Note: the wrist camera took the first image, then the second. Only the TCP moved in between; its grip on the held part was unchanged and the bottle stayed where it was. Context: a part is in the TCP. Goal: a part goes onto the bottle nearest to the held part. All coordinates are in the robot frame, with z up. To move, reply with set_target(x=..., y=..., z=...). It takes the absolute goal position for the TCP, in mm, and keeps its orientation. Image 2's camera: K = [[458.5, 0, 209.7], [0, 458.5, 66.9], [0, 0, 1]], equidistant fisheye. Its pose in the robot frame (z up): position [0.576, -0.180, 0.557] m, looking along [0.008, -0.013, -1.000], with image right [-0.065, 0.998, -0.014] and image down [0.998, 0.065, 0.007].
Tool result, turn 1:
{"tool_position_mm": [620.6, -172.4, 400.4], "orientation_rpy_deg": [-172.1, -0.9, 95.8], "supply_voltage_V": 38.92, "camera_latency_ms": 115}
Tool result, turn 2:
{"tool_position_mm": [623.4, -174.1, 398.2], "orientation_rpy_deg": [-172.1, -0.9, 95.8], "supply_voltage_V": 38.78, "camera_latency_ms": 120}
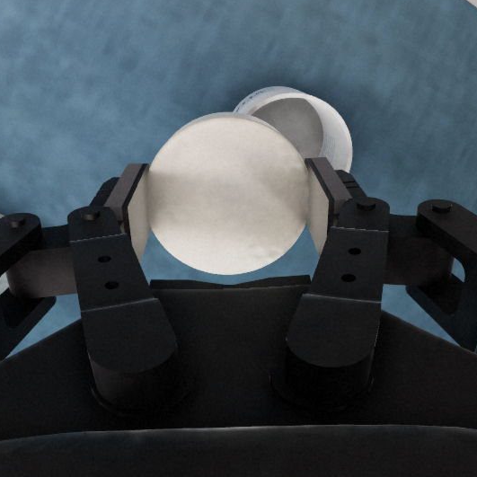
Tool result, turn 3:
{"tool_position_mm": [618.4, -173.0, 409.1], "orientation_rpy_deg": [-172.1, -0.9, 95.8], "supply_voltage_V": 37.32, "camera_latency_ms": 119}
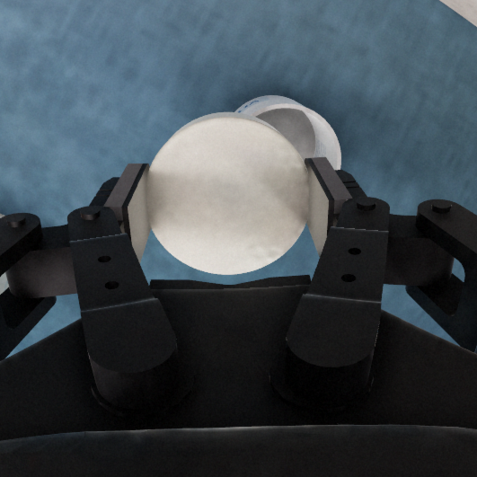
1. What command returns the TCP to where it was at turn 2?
set_target(x=623.4, y=-174.1, z=398.2)

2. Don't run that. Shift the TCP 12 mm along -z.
set_target(x=618.4, y=-173.0, z=397.1)
